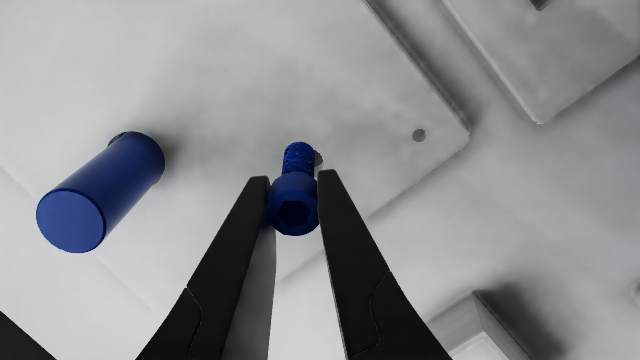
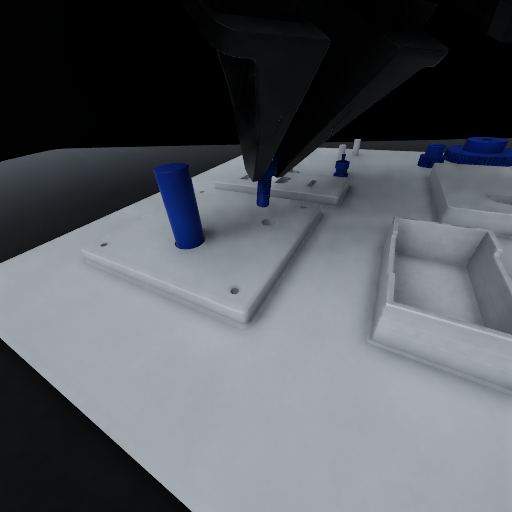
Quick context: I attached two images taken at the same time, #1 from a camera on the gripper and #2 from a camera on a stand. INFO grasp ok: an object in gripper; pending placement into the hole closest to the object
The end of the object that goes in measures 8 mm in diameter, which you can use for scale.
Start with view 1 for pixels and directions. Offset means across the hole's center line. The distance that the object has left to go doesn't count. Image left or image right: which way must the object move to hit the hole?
Image right
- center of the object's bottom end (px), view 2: x=262, y=204
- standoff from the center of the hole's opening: 10.0 mm
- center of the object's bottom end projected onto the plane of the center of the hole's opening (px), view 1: x=303, y=142
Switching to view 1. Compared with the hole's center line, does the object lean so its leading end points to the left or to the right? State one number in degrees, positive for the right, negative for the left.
-6
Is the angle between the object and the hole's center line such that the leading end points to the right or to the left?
left
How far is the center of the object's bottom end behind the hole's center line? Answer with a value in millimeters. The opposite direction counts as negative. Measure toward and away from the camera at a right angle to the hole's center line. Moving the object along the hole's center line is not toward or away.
-5.6
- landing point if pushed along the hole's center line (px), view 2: x=263, y=218
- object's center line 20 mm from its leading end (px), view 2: x=265, y=172
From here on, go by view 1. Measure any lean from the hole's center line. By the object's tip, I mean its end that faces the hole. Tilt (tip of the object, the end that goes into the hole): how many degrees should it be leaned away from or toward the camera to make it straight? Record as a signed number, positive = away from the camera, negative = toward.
8°
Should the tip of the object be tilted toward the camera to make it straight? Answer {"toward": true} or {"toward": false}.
{"toward": false}
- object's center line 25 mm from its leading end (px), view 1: x=295, y=205
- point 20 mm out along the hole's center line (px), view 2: x=268, y=191
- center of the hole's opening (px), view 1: x=307, y=163
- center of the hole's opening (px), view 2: x=268, y=221
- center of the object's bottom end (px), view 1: x=299, y=154
